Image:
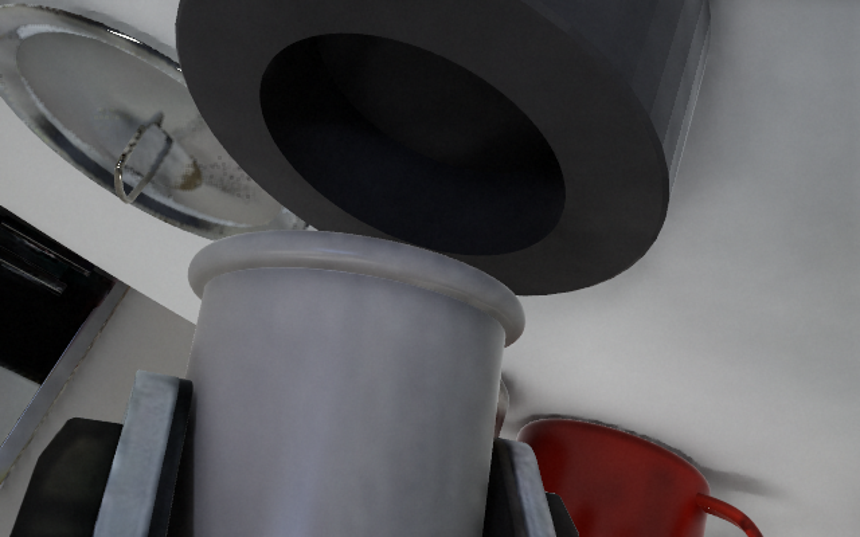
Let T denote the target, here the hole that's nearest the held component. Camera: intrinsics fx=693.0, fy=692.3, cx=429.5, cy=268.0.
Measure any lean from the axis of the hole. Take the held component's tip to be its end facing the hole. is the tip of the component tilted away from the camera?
no

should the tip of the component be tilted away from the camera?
yes
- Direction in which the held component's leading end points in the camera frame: [0.12, -0.93, 0.34]
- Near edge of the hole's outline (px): (454, 62)
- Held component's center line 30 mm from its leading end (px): (324, 512)

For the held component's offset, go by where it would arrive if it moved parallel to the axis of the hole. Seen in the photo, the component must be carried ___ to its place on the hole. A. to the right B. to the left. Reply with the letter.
B

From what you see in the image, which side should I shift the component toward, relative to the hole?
The left
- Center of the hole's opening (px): (407, 163)
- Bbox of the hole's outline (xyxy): [260, 34, 565, 255]
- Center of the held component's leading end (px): (361, 291)
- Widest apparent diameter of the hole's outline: 330 px
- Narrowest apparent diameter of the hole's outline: 183 px
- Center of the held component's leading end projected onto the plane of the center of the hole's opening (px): (418, 171)

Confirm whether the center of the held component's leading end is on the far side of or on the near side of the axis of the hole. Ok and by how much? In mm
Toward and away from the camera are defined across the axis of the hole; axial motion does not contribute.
Far side, 0.6 mm
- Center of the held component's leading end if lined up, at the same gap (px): (348, 283)

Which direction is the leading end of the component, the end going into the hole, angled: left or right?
left

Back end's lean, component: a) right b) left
a
